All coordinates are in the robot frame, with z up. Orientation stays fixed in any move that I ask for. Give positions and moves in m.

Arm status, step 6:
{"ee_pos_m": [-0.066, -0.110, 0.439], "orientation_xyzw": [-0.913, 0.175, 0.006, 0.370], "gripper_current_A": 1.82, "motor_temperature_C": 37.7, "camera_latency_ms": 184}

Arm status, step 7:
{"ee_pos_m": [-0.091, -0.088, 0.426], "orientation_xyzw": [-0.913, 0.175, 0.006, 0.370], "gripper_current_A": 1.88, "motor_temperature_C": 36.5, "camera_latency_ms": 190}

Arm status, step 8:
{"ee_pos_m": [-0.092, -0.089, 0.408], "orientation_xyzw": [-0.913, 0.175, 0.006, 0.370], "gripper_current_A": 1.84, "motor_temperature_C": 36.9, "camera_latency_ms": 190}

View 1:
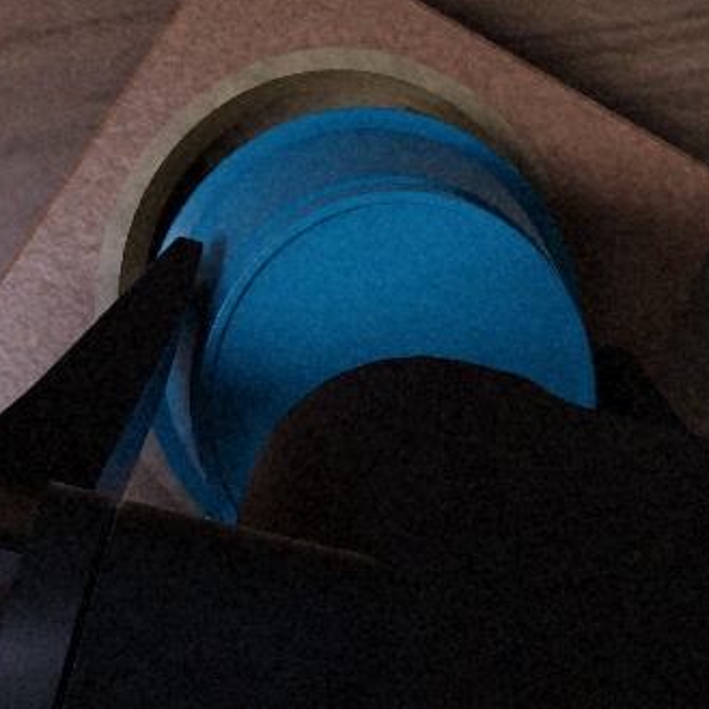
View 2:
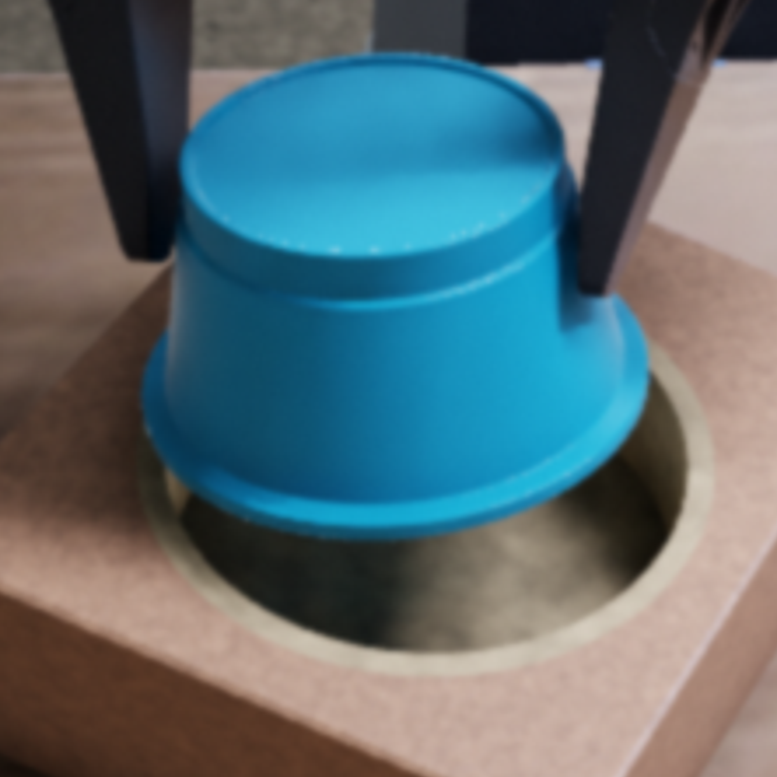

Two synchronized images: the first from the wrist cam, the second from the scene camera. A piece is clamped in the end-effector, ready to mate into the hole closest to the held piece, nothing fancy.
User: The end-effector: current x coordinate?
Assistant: -0.092 m

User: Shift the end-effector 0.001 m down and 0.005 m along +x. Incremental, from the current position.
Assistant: [0.005, 0.000, -0.001]

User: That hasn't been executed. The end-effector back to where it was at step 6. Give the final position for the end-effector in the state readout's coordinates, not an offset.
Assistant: [-0.066, -0.110, 0.439]
